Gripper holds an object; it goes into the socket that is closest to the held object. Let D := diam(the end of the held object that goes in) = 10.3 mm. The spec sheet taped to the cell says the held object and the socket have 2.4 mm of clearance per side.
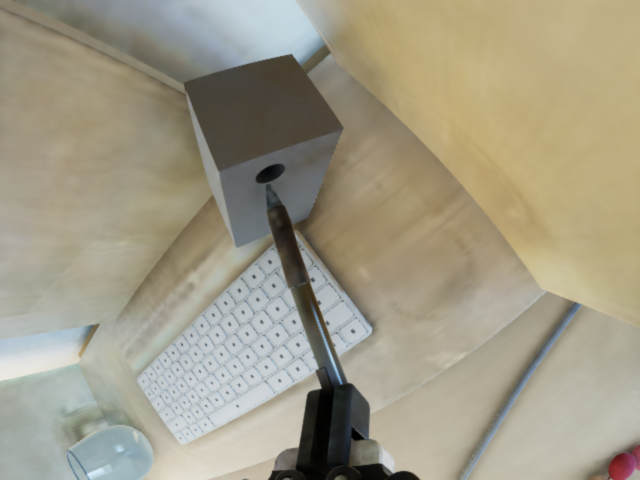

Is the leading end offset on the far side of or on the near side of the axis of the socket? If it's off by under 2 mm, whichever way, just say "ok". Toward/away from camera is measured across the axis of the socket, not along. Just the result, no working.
Far side

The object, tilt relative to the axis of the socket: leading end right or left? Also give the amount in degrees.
8° right

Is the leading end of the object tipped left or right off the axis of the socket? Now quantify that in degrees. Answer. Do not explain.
8° right

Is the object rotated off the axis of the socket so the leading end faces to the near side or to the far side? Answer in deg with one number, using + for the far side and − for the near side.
-1

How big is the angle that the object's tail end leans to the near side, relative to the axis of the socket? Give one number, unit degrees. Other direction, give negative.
-1
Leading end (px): (268, 184)
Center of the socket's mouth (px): (270, 173)
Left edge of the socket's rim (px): (255, 181)
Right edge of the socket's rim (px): (285, 166)
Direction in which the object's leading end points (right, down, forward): [-0.33, -0.93, 0.19]
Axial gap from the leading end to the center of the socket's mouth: 2.1 mm
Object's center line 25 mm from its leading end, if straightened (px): (290, 229)
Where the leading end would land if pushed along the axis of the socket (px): (266, 181)
